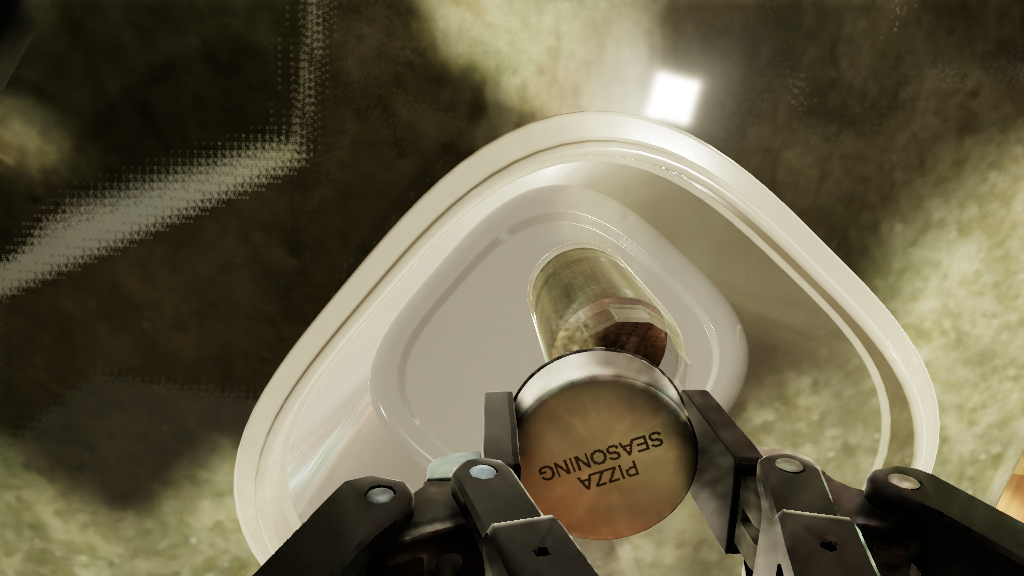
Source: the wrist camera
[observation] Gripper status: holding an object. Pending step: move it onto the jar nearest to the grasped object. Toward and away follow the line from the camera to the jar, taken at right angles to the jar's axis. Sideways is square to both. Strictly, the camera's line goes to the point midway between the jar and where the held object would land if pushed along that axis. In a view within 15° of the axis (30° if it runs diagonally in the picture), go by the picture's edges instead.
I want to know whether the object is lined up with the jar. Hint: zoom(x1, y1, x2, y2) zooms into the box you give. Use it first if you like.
zoom(350, 176, 750, 576)
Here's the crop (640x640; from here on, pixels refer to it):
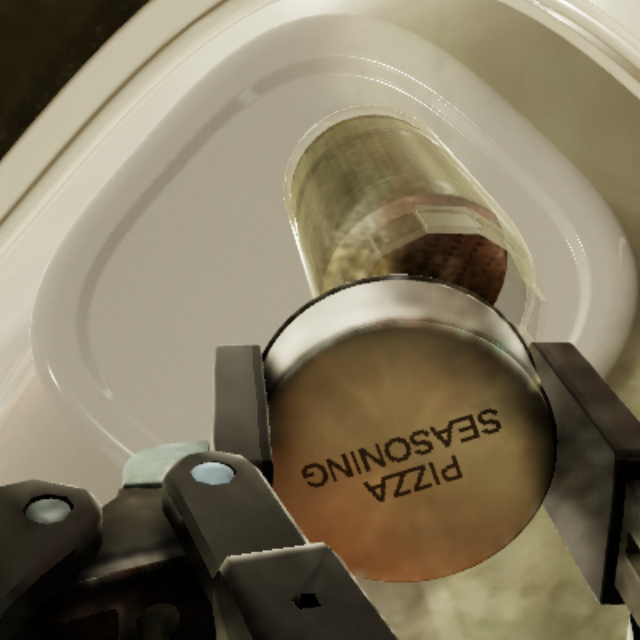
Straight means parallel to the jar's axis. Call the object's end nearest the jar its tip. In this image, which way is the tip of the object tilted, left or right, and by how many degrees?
Right, 4 degrees
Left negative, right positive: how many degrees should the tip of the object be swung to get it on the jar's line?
-4°
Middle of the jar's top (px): (443, 324)
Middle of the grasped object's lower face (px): (394, 405)
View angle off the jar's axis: 29°
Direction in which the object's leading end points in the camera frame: [0.01, -0.31, 0.95]
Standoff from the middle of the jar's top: 22.5 mm
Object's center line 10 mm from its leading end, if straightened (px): (407, 440)
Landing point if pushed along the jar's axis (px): (369, 341)
